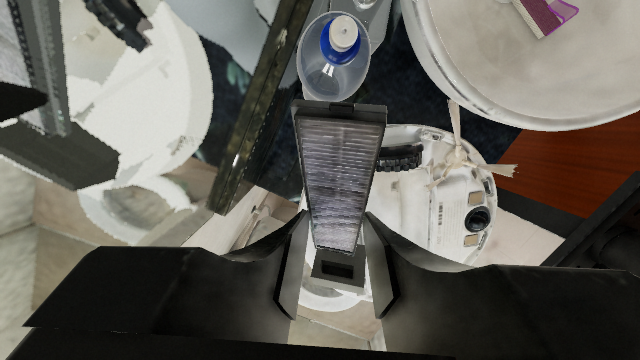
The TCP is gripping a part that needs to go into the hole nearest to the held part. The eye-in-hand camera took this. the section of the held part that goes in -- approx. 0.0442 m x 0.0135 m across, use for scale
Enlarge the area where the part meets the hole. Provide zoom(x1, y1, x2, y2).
zoom(240, 110, 480, 350)
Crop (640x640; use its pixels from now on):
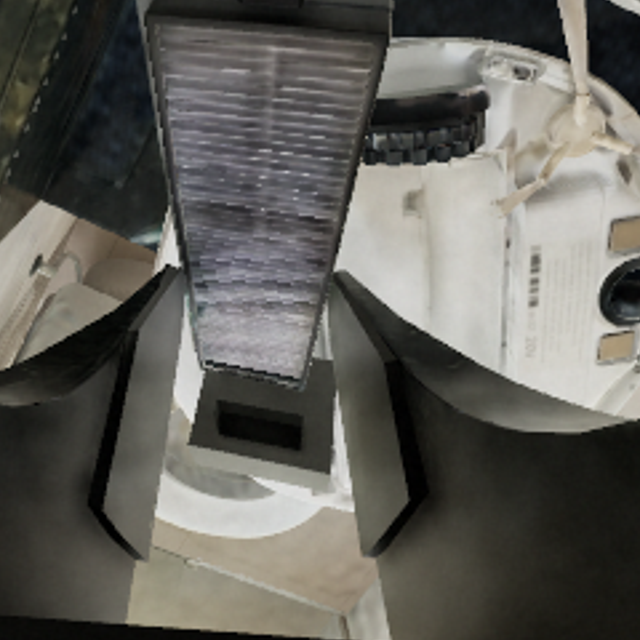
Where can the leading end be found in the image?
[248, 364]
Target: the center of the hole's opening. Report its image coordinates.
[256, 424]
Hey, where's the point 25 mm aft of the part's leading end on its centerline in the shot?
[249, 334]
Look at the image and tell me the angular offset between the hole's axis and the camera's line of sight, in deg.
17
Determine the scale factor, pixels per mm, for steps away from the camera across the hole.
1.9
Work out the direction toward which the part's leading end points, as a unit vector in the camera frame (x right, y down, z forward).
[0.04, 0.67, 0.74]
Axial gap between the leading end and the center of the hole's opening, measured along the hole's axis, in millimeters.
Unclear at this size: roughly 91 to 123 mm. A closer look would help.
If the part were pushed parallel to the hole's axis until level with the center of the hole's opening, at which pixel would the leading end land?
[257, 444]
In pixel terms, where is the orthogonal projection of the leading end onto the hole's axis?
[247, 339]
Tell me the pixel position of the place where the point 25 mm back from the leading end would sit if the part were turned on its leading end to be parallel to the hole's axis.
[244, 334]
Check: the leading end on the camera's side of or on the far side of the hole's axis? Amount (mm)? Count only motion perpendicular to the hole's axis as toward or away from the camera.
10 mm to the camera's side
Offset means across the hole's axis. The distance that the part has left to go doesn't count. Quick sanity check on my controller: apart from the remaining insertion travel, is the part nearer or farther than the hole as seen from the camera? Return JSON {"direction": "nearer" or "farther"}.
{"direction": "nearer"}
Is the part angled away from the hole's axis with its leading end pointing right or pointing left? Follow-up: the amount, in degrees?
3° left
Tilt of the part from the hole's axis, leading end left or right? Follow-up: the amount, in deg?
3° left
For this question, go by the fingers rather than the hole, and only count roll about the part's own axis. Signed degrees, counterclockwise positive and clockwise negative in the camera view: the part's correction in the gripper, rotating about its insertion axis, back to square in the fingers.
10°
